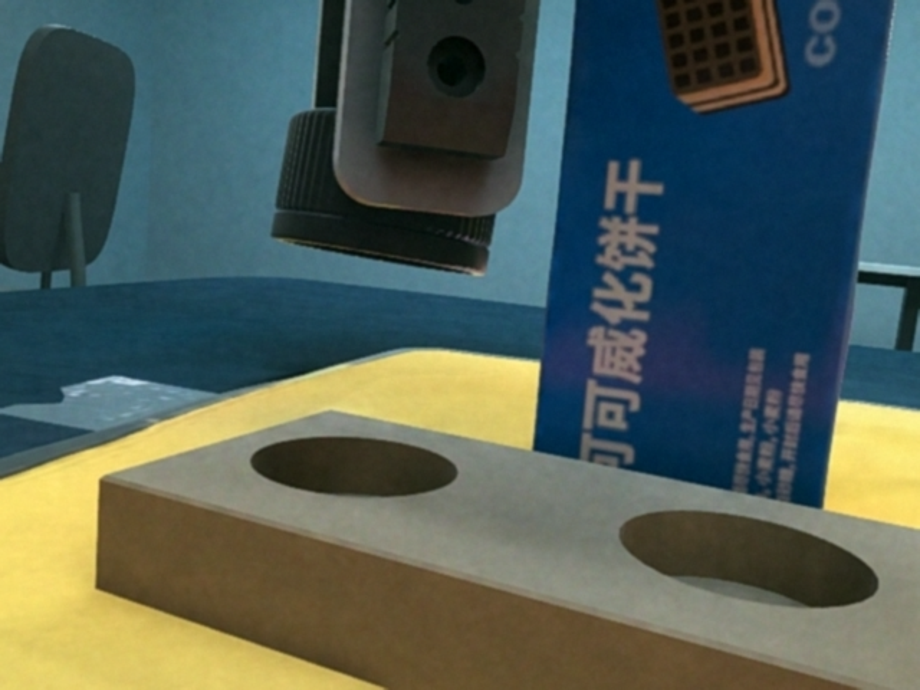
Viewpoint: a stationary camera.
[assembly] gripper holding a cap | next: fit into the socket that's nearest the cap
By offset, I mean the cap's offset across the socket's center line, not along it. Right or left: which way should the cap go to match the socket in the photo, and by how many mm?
Left, 1.1 mm
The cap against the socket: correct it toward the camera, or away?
away
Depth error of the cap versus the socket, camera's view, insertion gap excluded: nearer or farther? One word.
nearer
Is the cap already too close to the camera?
Yes
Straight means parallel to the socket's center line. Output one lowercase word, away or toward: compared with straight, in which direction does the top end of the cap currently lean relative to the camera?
away
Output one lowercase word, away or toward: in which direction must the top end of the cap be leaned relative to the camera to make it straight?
toward
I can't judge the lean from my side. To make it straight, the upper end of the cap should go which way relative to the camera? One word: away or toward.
toward
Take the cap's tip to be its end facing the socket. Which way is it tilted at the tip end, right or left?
left
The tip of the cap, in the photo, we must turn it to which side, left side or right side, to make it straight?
right
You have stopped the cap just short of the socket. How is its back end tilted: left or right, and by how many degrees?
Right, 5°
